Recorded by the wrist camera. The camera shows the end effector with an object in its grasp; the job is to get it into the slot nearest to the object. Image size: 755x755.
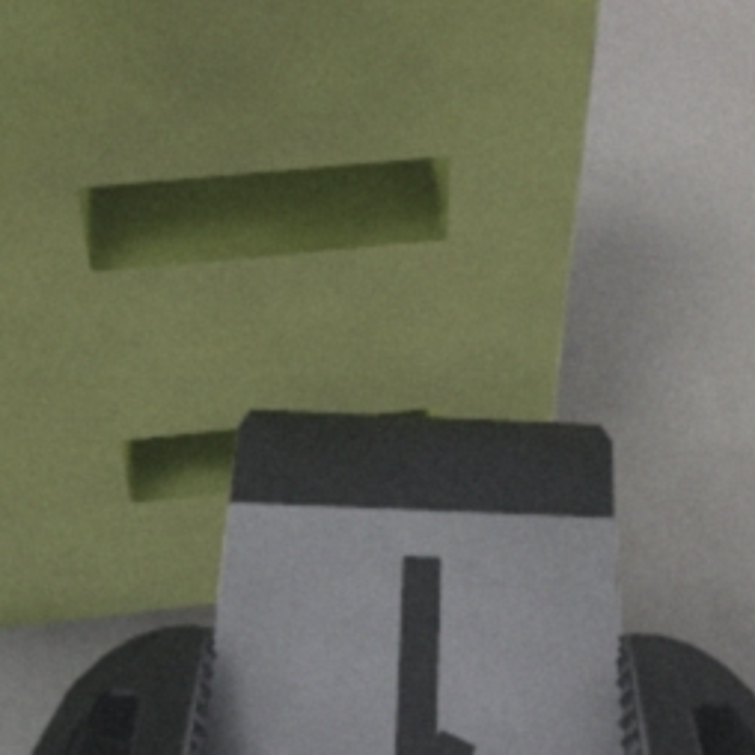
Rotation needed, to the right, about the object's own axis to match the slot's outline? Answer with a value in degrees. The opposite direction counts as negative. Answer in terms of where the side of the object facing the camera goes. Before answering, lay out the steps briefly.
Across its leading end, its midline runs from (242, 437) to (603, 453)
Matched to the slot, that would run from (243, 442) to (604, 449)
So it's rolled about 2° to the right
=> -2
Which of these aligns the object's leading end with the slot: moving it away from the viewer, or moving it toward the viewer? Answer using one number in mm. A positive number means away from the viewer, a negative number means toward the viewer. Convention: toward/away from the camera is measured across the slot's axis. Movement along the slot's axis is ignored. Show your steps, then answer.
Leading end at (424, 445), slot at (269, 214)
Gap along the axis ≈ 22.9 mm
Pushed straight in, it lands at (386, 202)
Its miss has a component of 3.3 px away from the viewer
Scale that way ≈ 8.28 px/mm
Offset = 3.3 / 8.28 = 0.4 mm
=> -0.4
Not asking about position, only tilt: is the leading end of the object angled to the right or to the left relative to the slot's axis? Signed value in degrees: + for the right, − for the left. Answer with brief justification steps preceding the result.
Leading end at (424, 445)
20 mm back along its center line: (416, 684)
If it were straight, that would be at (463, 699)
The difference has a component of 45.8 px to the left
At about 15.46 px/mm, that's 45.8 / 15.46 = 3.0 mm
Its rear end leans asin(3.0 / 20) = 9° that way, so its leading end points to the right
=> 9
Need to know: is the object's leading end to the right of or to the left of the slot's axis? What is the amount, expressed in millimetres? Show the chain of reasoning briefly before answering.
Leading end at (424, 445), slot at (269, 214)
Gap along the axis ≈ 22.9 mm
Pushed straight in, it lands at (386, 202)
Its miss has a component of 117.9 px to the right
Scale that way ≈ 12.91 px/mm
Offset = 117.9 / 12.91 = 9.1 mm
=> 9.1 mm right
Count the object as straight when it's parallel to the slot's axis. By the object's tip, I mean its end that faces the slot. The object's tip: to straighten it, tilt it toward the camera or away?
Toward, by 7°.
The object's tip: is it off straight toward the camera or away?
Away, by 7°.
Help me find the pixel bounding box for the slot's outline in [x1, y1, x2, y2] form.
[76, 155, 450, 272]
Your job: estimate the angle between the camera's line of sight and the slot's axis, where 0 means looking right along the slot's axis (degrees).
50
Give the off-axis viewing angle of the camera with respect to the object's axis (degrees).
50
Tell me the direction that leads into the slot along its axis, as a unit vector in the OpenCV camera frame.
[-0.17, -0.76, 0.63]
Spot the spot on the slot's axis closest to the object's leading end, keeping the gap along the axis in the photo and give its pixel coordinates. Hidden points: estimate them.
(295, 460)
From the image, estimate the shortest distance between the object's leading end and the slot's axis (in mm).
9.1
